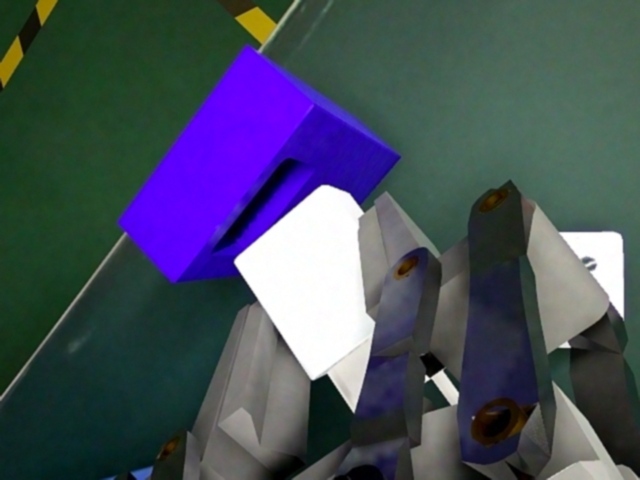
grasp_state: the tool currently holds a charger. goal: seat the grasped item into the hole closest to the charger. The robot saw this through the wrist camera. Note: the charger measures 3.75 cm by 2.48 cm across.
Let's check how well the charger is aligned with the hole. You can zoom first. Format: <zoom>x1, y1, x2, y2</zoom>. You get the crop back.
<zoom>60, 90, 360, 390</zoom>
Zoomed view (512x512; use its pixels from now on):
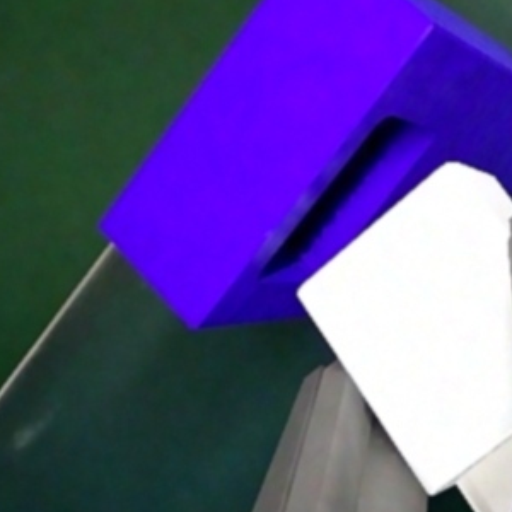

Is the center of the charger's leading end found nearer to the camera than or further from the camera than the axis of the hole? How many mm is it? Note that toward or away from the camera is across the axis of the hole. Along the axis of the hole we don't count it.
further, 2.6 mm

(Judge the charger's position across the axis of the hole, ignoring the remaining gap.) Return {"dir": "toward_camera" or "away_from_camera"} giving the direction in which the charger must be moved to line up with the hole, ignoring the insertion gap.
{"dir": "toward_camera"}

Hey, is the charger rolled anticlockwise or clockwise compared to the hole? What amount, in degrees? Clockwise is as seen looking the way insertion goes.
clockwise, 1°

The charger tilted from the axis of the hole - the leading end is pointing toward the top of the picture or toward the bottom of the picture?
up

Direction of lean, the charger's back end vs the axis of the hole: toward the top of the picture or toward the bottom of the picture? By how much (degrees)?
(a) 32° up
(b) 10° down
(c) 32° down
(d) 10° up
b

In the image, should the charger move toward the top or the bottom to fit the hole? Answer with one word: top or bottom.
bottom

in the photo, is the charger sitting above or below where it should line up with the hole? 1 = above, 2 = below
1

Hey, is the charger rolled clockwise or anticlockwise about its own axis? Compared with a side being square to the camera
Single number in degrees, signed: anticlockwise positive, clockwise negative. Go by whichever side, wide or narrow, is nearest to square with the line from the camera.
17
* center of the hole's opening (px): [349, 204]
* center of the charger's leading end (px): [396, 232]
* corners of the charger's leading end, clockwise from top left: [289, 293], [449, 156], [495, 174], [351, 294]
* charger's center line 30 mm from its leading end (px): [491, 366]
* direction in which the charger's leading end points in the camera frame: [-0.56, -0.79, 0.25]
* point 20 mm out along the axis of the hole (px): [425, 278]

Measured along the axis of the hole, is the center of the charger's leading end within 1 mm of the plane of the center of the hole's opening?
no
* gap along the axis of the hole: 9.2 mm
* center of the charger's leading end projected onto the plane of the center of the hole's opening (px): [362, 198]
